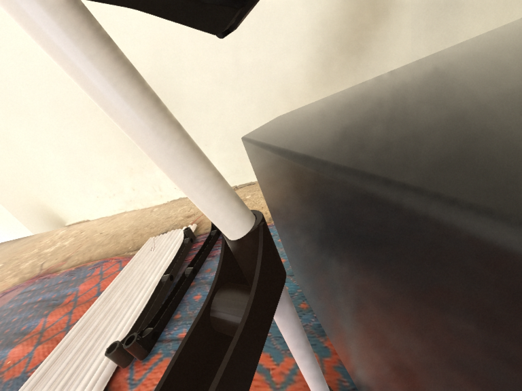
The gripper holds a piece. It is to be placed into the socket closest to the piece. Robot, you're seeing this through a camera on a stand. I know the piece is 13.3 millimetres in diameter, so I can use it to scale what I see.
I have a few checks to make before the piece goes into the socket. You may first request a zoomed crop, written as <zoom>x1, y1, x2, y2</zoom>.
<zoom>120, 90, 340, 310</zoom>
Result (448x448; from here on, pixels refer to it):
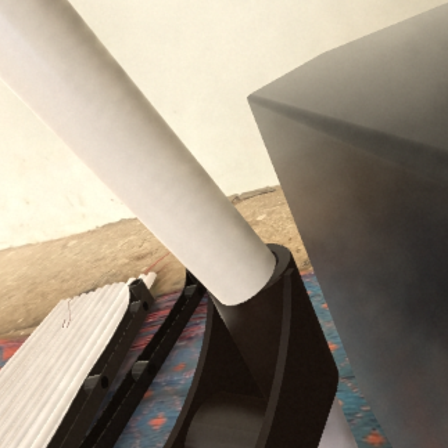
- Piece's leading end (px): [246, 276]
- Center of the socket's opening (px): [249, 268]
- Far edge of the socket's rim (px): [242, 255]
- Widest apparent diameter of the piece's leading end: 70 px
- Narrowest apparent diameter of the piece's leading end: 36 px
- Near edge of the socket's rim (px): [256, 284]
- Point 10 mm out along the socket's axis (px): [230, 229]
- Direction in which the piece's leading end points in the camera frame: [0.52, 0.72, 0.46]
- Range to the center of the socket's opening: 8.2 cm
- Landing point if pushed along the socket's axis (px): [251, 288]
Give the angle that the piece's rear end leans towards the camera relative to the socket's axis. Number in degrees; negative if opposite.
2
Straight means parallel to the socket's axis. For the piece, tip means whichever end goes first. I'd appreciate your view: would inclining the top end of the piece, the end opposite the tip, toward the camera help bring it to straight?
No
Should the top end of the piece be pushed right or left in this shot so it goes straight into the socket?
Right.
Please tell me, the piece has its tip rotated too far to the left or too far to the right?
Too far to the right.
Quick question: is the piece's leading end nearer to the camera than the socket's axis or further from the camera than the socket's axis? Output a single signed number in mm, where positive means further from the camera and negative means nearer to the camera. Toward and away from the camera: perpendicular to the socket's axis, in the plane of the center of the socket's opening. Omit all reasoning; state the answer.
-7.4
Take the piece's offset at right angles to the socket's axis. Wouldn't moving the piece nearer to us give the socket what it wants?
No
